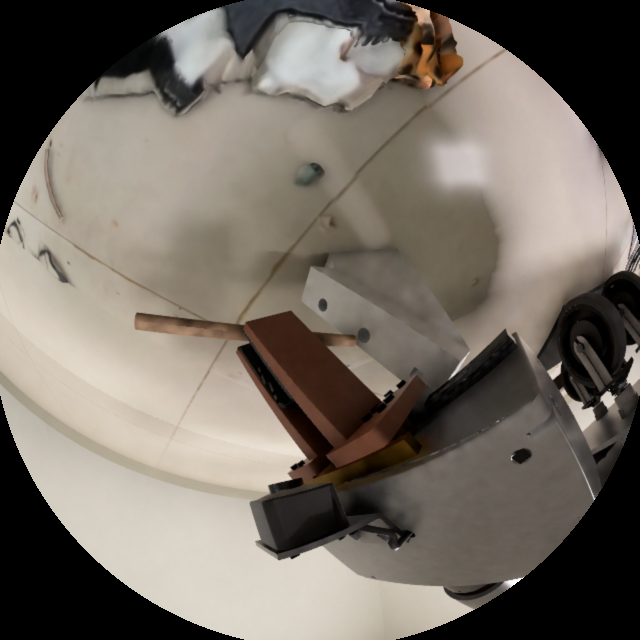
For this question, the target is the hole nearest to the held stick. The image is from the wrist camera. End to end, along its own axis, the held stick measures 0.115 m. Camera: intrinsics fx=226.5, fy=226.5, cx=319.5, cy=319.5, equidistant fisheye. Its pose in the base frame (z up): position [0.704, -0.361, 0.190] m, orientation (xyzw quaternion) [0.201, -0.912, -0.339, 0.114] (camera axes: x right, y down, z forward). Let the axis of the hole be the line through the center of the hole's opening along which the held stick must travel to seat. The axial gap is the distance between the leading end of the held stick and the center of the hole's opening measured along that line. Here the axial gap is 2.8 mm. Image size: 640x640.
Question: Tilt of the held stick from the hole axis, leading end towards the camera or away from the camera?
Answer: Towards

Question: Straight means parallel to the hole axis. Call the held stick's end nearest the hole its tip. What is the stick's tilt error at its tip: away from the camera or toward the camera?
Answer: The tip is off by 8.4° toward the camera.

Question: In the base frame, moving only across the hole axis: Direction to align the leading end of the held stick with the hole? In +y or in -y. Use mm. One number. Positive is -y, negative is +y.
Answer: +6.6

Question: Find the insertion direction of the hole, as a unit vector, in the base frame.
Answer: [-0.87, 0.00, -0.50]

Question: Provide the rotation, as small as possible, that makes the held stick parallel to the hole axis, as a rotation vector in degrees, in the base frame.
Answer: [0, -15, -1]

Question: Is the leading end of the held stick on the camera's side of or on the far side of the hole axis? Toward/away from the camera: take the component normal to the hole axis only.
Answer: Far side

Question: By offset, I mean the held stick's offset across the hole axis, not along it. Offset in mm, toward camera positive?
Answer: -6.7 mm

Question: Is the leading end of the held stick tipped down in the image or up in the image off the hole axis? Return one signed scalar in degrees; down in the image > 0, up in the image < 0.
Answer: +12.4

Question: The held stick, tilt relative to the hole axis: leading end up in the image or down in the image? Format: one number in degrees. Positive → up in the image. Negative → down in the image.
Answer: -12.4
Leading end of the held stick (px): [353, 340]
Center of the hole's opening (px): [363, 335]
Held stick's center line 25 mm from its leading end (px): [317, 338]
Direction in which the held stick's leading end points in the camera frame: [0.85, 0.10, 0.52]
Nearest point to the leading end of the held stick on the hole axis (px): [360, 336]
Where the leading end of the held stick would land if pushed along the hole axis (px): [355, 339]
